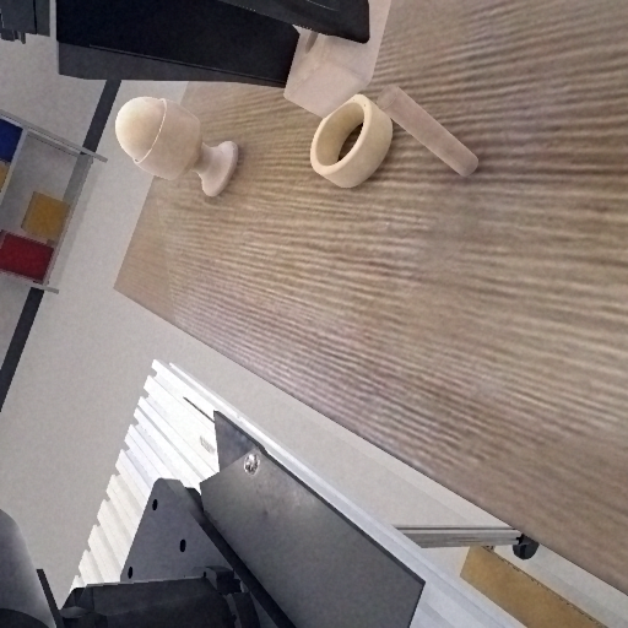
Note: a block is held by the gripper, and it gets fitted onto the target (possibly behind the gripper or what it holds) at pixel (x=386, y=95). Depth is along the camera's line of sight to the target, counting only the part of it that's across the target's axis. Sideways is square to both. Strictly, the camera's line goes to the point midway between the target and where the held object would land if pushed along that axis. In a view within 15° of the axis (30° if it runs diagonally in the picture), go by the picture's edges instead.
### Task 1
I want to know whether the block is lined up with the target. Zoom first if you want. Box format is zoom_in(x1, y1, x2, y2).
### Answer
zoom_in(250, 0, 430, 180)
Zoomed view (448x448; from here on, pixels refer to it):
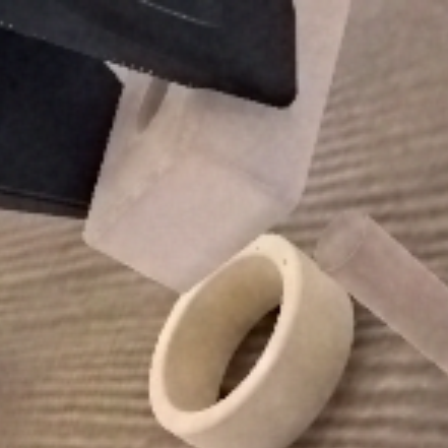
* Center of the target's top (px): [338, 238]
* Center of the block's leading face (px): [261, 155]
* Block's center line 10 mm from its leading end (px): [194, 116]
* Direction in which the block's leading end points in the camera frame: [0.86, 0.28, 0.42]
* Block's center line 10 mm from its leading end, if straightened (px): [205, 107]
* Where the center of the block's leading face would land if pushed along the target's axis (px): [330, 214]
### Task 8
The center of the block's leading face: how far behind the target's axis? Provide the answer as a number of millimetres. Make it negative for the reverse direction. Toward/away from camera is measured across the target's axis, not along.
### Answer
5
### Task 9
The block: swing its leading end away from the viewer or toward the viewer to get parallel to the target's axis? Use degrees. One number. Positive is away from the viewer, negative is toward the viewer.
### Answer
11
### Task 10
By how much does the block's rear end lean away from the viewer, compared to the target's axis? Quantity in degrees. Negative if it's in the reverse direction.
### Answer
11
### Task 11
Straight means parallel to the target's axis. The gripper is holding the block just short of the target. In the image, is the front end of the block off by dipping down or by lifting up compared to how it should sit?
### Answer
up
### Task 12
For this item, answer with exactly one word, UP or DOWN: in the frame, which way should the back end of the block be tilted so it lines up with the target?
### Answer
UP
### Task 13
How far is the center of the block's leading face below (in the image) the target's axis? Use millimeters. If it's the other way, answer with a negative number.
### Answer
-2
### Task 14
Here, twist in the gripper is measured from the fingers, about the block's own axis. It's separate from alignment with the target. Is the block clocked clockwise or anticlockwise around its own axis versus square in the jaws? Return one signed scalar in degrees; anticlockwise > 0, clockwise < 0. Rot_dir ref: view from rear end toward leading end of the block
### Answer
-1
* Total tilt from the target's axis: 14 deg
